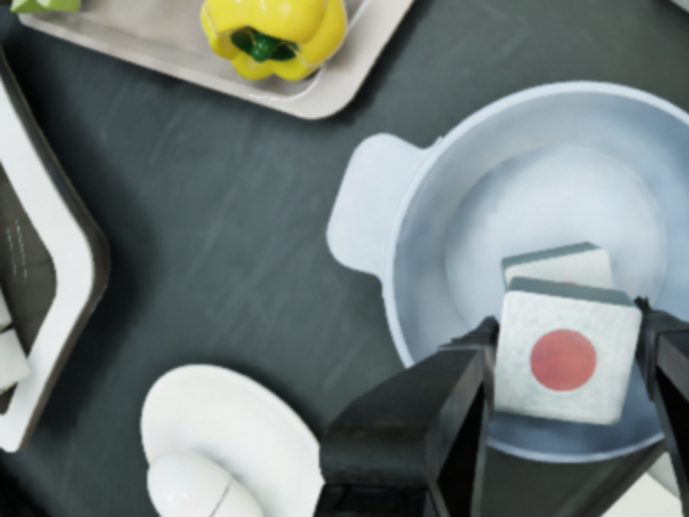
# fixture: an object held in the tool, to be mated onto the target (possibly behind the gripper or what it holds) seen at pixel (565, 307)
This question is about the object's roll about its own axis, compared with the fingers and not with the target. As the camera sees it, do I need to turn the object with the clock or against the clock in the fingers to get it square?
against
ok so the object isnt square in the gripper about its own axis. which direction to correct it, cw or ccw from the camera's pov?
ccw
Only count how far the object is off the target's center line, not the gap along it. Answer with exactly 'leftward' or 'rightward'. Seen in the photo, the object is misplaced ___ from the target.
leftward
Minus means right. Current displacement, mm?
4.6 mm
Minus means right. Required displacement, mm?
-4.6 mm
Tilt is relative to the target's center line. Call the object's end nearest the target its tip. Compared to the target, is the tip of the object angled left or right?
Right.
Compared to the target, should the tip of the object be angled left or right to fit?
Left.
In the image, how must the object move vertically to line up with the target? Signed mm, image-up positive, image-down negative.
+5.4 mm
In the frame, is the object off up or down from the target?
down
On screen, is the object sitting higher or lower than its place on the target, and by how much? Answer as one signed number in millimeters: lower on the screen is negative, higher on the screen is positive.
-5.4 mm
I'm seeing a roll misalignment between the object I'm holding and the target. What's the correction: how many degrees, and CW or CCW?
18° CCW
